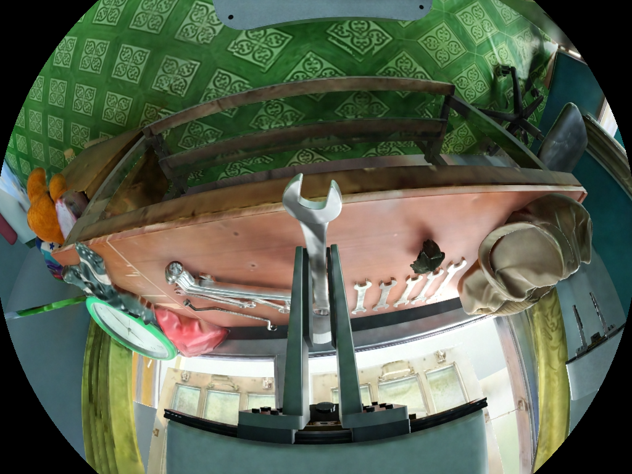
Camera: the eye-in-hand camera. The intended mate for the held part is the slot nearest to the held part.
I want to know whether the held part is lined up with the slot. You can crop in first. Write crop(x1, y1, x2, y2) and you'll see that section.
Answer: crop(270, 250, 370, 350)
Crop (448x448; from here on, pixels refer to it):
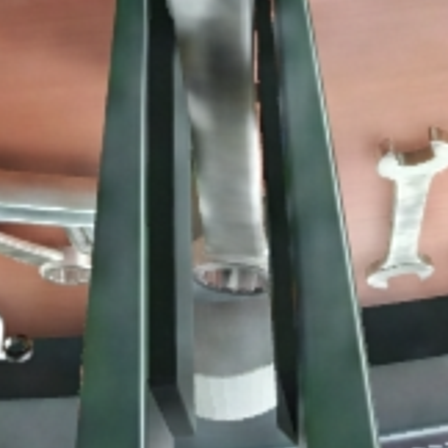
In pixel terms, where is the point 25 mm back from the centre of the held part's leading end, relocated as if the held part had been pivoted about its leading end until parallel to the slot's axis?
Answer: [235, 238]
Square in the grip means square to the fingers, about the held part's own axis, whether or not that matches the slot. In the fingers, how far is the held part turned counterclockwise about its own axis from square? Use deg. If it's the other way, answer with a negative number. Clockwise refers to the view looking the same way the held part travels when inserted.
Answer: -9
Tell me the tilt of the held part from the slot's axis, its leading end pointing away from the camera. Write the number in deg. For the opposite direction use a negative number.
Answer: -1
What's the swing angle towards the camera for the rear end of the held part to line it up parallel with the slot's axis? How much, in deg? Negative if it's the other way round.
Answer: +1
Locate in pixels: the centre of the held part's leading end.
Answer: [238, 281]
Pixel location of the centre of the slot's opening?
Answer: [219, 278]
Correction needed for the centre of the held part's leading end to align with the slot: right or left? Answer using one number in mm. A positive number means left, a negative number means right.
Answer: +4
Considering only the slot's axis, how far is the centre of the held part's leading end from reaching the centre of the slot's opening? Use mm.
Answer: 5 mm
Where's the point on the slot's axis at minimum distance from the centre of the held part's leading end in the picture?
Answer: [218, 271]
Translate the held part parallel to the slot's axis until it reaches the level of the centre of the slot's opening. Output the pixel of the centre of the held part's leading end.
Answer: [238, 288]
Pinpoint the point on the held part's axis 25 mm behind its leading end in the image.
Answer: [233, 237]
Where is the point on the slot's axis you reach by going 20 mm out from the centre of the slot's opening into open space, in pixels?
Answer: [215, 245]
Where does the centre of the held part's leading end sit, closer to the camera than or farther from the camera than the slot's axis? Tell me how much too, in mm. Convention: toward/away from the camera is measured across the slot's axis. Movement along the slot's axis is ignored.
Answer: 3 mm closer
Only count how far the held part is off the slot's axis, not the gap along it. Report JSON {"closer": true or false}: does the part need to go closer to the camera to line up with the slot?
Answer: {"closer": false}
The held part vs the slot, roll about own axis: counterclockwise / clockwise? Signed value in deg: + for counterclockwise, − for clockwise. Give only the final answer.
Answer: -12
